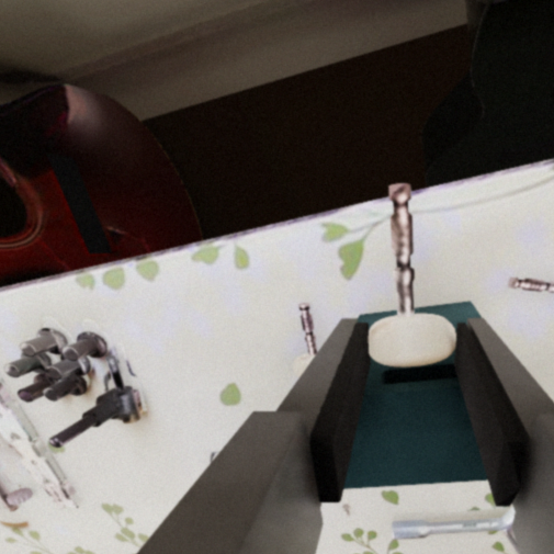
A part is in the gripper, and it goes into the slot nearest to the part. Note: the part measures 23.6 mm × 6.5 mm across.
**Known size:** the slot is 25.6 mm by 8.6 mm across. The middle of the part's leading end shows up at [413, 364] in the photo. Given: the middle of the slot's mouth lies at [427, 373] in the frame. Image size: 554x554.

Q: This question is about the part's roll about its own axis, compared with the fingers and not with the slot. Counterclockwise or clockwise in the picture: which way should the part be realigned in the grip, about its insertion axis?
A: clockwise
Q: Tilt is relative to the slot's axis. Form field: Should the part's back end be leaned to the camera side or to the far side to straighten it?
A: The back end should be leaned 4.9° to the camera side.
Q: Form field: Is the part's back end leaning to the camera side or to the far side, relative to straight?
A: The back end leans 4.9° to the far side.
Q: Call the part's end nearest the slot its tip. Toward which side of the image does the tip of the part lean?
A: Left
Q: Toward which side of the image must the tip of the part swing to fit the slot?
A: Right
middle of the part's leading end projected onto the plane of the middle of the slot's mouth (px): [414, 373]
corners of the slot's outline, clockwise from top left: [382, 370], [471, 361], [477, 375], [379, 385]
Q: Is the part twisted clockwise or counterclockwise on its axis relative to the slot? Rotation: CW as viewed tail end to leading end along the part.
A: counterclockwise
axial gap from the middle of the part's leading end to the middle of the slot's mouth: 3 mm
